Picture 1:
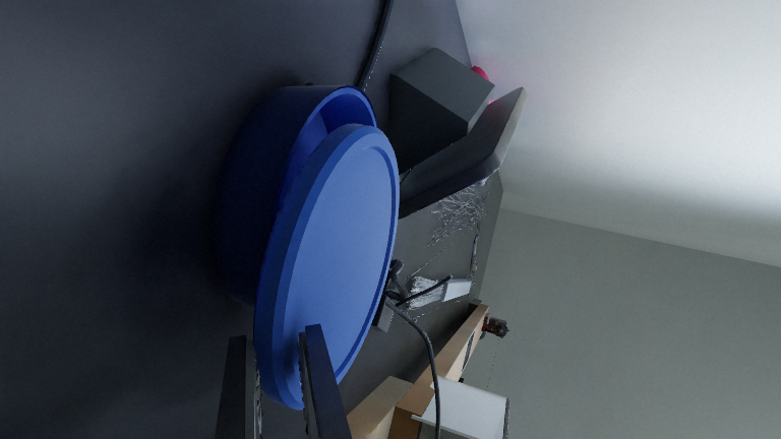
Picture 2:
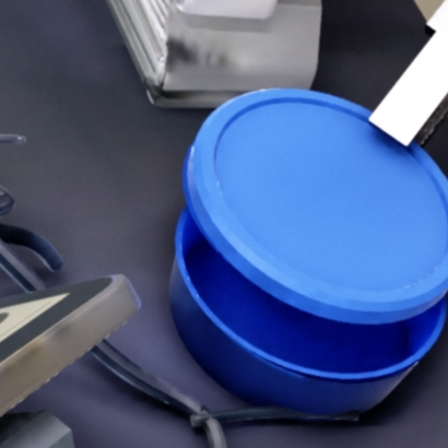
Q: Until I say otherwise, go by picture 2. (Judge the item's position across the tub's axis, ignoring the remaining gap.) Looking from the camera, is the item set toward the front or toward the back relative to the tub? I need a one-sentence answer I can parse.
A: It is set toward the back.
